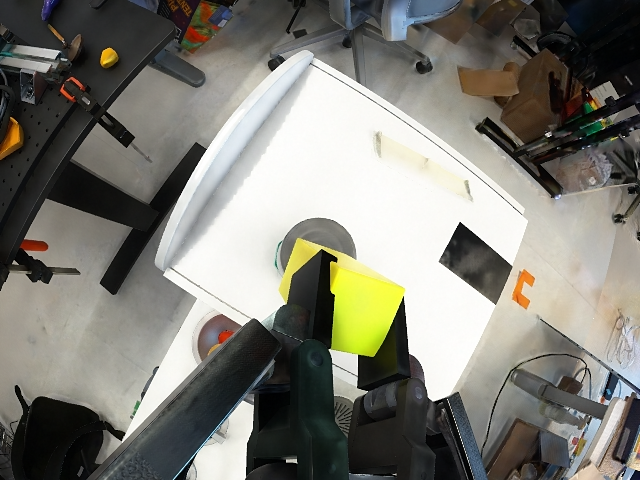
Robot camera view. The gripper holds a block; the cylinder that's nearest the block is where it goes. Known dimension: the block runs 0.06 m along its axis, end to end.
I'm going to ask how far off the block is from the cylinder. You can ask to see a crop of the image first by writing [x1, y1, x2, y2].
[240, 190, 410, 360]
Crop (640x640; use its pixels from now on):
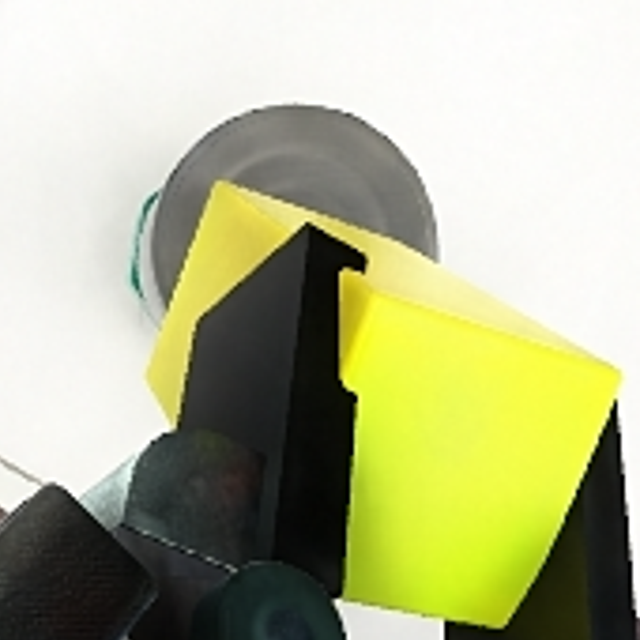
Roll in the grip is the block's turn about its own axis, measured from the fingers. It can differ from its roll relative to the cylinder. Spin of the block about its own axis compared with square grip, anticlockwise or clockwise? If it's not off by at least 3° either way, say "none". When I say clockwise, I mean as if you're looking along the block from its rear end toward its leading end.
Anticlockwise
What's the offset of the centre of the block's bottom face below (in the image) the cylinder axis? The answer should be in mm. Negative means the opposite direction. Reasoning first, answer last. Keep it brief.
Leading end at [273, 309], cylinder at [293, 253]
Gap along the axis ≈ 8.8 mm
Pushed straight on, it lands at [265, 308]
Its miss has a component of 55.4 px toward the bottom of the picture
Scale that way ≈ 6.86 px/mm
Offset = 55.4 / 6.86 = 8.1 mm
So: +8.1
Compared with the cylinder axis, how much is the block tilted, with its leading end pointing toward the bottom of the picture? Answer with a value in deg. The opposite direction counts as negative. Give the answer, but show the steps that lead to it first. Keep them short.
Leading end at [273, 309]
50 mm back along its center line: [411, 440]
If it were straight, that would be at [345, 316]
The difference has a component of 127.1 px toward the bottom of the picture
At about 9.97 px/mm, that's 127.1 / 9.97 = 12.7 mm
Its rear end leans asin(12.7 / 50) = 15° that way, so its leading end points toward the top of the picture
So: -15
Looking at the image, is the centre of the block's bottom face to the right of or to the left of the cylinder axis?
Left
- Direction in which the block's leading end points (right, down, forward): [-0.30, -0.18, 0.94]
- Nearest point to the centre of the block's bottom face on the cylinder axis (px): [303, 251]
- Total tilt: 17°
